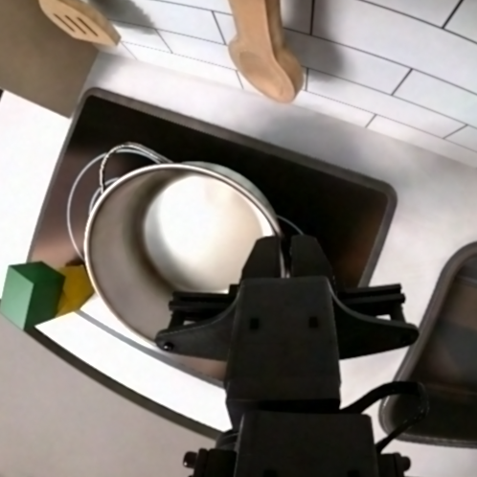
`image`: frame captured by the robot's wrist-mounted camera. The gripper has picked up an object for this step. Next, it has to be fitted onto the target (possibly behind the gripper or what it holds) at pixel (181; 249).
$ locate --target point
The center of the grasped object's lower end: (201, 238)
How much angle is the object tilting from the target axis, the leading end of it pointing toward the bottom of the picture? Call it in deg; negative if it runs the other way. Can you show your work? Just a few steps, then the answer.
Leading end at (201, 238)
50 mm back along its center line: (180, 270)
If it were straight, that would be at (177, 244)
The difference has a component of 25.6 px toward the bottom of the picture
At about 1.82 px/mm, that's 25.6 / 1.82 = 14.1 mm
Its tail end leans asin(14.1 / 50) = 16° that way, so its leading end points toward the top of the picture
So: -16

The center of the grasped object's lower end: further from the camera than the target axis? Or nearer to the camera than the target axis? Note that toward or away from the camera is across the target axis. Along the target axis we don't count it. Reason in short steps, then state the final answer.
Leading end at (201, 238), target at (181, 249)
Gap along the axis ≈ 18.3 mm
Pushed straight on, it lands at (208, 236)
Its miss has a component of 29.8 px nearer to the camera
Scale that way ≈ 1.29 px/mm
Offset = 29.8 / 1.29 = 23.1 mm
So: nearer

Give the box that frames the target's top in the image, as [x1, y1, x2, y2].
[27, 92, 390, 409]

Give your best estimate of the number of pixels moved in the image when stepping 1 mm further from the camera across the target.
1.3

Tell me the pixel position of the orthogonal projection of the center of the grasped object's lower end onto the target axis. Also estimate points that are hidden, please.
(172, 251)

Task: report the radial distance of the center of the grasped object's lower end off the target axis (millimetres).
23.2
